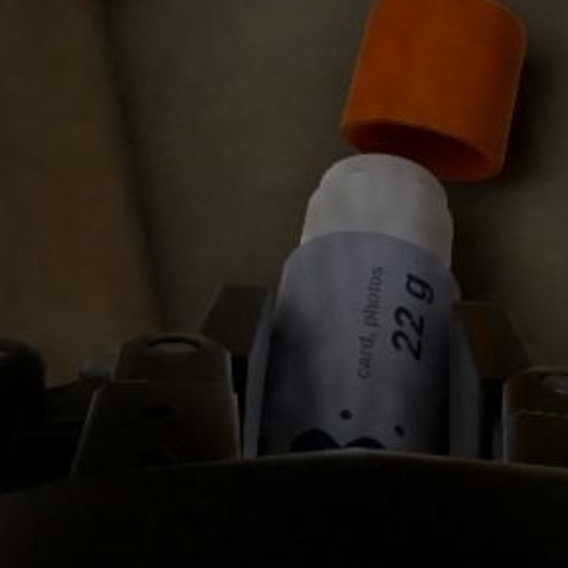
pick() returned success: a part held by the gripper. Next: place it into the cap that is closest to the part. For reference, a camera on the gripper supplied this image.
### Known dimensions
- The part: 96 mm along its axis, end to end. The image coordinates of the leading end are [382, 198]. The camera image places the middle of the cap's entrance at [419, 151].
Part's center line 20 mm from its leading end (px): [368, 298]
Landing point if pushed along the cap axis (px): [394, 146]

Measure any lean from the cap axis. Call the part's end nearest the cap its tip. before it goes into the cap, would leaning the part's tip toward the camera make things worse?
no

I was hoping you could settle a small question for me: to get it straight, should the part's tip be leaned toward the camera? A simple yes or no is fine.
Yes
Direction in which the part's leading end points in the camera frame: [0.21, -0.65, 0.73]
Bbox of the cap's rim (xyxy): [347, 123, 492, 178]
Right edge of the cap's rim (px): [492, 169]

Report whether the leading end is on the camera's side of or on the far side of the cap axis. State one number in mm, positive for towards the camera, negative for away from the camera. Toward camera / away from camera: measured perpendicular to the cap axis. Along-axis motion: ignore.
0

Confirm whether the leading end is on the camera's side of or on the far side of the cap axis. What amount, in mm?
0 mm
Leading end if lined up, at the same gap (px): [407, 204]
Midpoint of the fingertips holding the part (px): [357, 361]

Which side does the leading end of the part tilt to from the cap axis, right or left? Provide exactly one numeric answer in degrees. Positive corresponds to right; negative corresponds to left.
-4

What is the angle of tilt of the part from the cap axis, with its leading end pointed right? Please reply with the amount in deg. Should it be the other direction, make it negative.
-4
